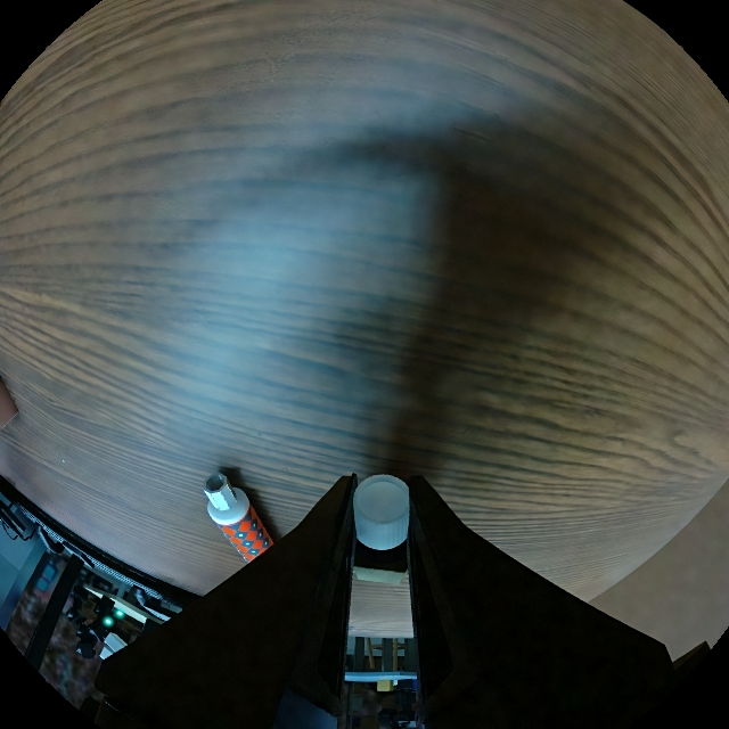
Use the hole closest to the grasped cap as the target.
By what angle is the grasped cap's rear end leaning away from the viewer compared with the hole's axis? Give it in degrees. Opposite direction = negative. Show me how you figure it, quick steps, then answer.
If it were straight, the grasped cap would be seen about 19° from end-on
It's seen about 24° from end-on
Its rear end leans 24 - 19 = 5° away from the viewer, so its leading end points toward the viewer
So: +5
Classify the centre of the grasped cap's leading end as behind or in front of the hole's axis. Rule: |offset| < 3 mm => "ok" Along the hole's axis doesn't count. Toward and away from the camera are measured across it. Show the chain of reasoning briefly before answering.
Leading end at (382, 524), hole at (384, 530)
Gap along the axis ≈ 6.0 mm
Pushed straight in, it lands at (381, 529)
Its miss has a component of 0.5 px away from the viewer
Scale that way ≈ 2.82 px/mm
Offset = 0.5 / 2.82 = 0.2 mm
So: ok
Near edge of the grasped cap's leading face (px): (380, 550)
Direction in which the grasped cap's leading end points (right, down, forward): [0.03, 0.80, 0.60]
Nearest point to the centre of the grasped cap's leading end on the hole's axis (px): (385, 524)
